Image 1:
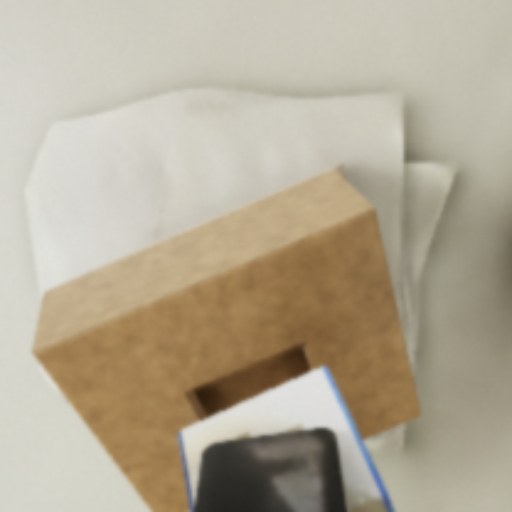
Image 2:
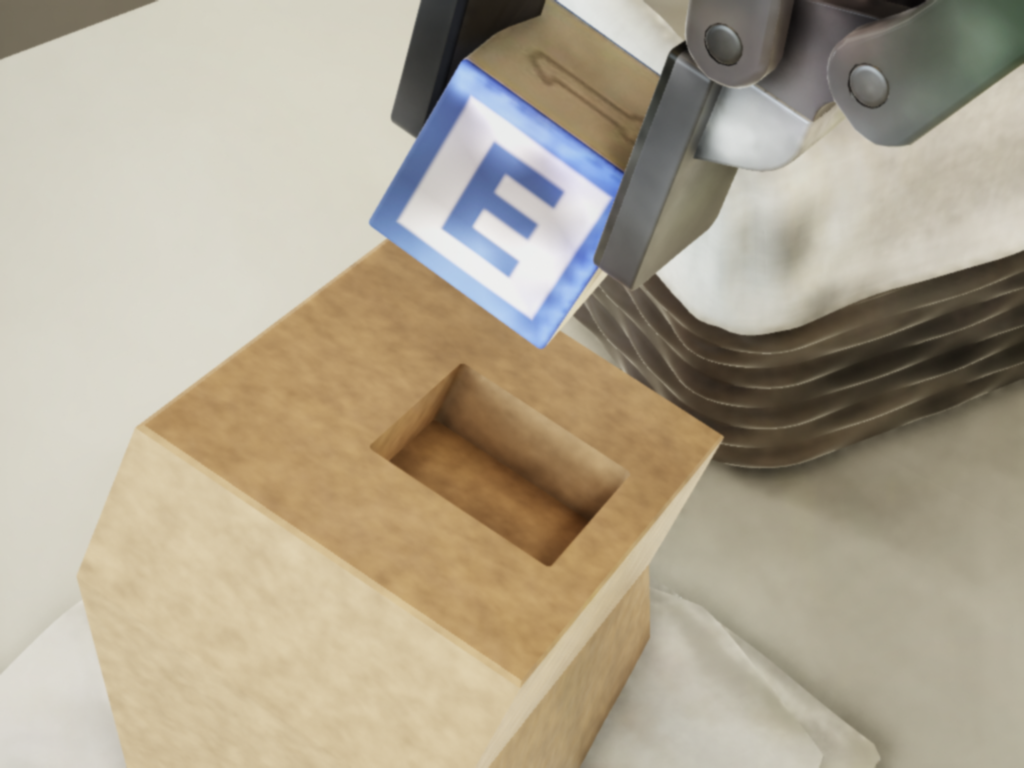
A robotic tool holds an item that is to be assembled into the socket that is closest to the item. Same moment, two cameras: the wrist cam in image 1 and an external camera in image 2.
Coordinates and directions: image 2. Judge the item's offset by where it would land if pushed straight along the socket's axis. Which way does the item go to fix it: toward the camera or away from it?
Toward the camera, 4.8 mm.

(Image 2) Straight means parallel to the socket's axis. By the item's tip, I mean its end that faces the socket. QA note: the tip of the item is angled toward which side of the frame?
Left

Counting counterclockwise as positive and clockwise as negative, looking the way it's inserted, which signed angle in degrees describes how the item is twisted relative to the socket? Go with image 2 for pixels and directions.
3.0°

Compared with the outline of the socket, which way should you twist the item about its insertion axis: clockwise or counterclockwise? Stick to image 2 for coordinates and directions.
Twist it clockwise.

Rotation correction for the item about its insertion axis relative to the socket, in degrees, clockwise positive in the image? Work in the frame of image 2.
+3.0

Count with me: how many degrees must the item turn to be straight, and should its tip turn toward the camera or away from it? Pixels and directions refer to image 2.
2.0 degrees, toward the camera.

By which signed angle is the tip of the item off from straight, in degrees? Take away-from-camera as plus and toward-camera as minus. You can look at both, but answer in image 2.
+2.0°

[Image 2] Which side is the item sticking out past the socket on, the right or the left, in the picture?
left

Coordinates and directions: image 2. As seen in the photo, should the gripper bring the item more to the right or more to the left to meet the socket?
It should bring it more to the right.

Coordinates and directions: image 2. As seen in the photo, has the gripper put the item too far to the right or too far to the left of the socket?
It has put it too far to the left.
